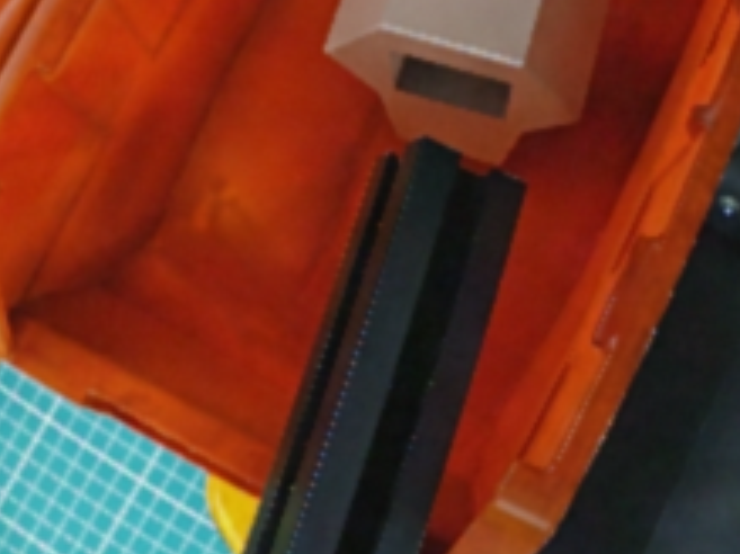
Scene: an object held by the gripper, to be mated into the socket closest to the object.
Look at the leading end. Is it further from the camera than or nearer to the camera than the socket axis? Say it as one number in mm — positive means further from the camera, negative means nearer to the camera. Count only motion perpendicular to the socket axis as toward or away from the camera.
-2.5

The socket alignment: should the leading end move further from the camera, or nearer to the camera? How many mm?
further, 2.5 mm

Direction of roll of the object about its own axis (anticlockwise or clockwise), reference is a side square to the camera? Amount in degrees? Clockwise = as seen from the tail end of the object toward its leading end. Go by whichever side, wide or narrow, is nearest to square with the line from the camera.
clockwise, 23°

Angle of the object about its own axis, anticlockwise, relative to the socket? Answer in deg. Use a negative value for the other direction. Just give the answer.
-27

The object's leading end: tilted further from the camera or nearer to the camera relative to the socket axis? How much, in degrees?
further, 6°

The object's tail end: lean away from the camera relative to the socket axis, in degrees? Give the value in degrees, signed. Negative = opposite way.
-6
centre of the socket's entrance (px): (449, 86)
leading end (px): (449, 171)
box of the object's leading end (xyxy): [373, 134, 530, 203]
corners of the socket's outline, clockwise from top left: (387, 49), (512, 83), (505, 120), (393, 89)
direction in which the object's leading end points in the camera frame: [0.31, -0.88, 0.36]
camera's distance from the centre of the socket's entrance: 17.8 cm
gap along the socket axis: 14.8 mm
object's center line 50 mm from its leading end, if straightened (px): (356, 463)
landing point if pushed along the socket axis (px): (474, 89)
